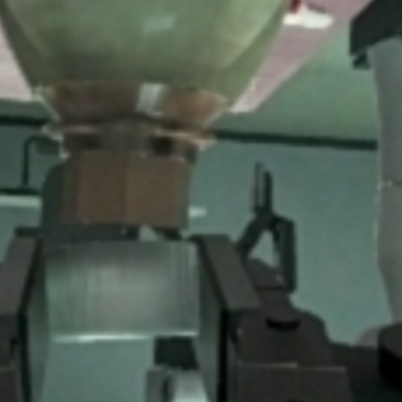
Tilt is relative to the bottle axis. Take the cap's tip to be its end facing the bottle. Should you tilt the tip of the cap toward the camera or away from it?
toward

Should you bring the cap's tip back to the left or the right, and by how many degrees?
The right, 6°

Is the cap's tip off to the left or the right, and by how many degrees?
The left, 6°
